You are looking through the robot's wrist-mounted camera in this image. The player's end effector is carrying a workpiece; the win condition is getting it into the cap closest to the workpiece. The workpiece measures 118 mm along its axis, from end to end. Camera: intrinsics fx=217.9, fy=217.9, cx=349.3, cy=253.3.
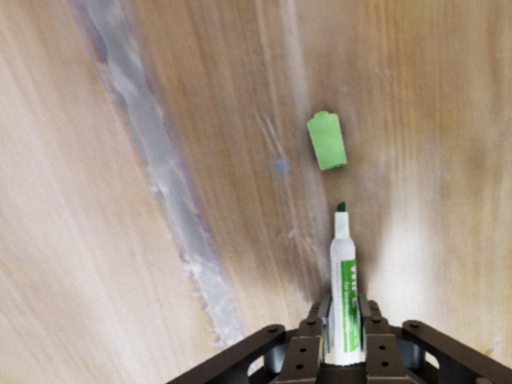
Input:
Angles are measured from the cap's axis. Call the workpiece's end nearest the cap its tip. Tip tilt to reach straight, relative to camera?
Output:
6° toward the camera.

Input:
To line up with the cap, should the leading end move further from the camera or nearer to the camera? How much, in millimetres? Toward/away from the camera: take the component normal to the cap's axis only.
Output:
Unclear from this view: probably between 30.0 mm nearer and 2.0 mm nearer. I'd look again from closer, or from another side.

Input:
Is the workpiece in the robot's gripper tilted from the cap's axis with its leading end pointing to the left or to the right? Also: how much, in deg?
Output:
Right, 12°

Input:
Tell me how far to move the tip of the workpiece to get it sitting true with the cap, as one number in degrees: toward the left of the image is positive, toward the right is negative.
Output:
12°
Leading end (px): (342, 201)
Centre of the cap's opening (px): (333, 166)
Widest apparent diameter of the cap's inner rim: 23 px
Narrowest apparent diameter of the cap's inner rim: 2 px
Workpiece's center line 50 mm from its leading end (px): (345, 278)
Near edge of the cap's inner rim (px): (333, 165)
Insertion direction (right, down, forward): [-0.24, -0.92, -0.30]

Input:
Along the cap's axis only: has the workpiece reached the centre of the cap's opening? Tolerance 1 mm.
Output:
No
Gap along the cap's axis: 20.6 mm
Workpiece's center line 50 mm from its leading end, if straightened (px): (360, 273)
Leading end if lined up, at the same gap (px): (342, 201)
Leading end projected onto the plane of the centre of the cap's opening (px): (333, 166)
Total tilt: 14°
